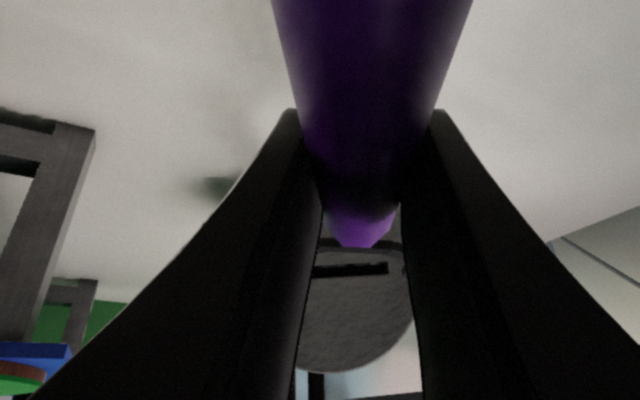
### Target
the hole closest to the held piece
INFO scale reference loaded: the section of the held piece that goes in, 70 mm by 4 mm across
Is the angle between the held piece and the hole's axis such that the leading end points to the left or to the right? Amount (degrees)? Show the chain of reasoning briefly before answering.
Leading end at (354, 273)
50 mm back along its center line: (355, 256)
If it were straight, that would be at (356, 263)
The difference has a component of 1.0 px to the left
At about 2.18 px/mm, that's 1.0 / 2.18 = 0.5 mm
Its rear end leans asin(0.5 / 50) = 1° that way, so its leading end points to the right
Answer: 1° right
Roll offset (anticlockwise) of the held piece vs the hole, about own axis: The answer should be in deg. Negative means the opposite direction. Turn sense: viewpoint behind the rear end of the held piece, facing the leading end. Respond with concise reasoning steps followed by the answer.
Across its leading end, its midline runs from (296, 270) to (414, 276)
Matched to the hole, that would run from (295, 276) to (413, 269)
So it's rolled about 6° clockwise
Answer: -6
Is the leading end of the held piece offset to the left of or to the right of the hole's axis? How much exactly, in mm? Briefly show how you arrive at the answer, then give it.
Leading end at (354, 273), hole at (326, 271)
Gap along the axis ≈ 3.0 mm
Pushed straight in, it lands at (354, 273)
Its miss has a component of 27.4 px to the right
Scale that way ≈ 1.67 px/mm
Offset = 27.4 / 1.67 = 16.4 mm
Answer: 16.4 mm right
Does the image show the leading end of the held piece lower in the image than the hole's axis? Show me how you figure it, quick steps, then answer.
Leading end at (354, 273), hole at (326, 271)
Gap along the axis ≈ 3.0 mm
Pushed straight in, it lands at (354, 273)
Its miss has a component of 2.2 px toward the bottom of the picture
Scale that way ≈ 1.7 px/mm
Offset = 2.2 / 1.7 = 1.3 mm
Answer: Yes
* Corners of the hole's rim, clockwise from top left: (266, 269), (387, 261), (389, 274), (266, 281)
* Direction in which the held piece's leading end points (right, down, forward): [0.08, 0.34, 0.94]
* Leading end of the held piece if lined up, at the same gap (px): (326, 271)
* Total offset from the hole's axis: 16.4 mm
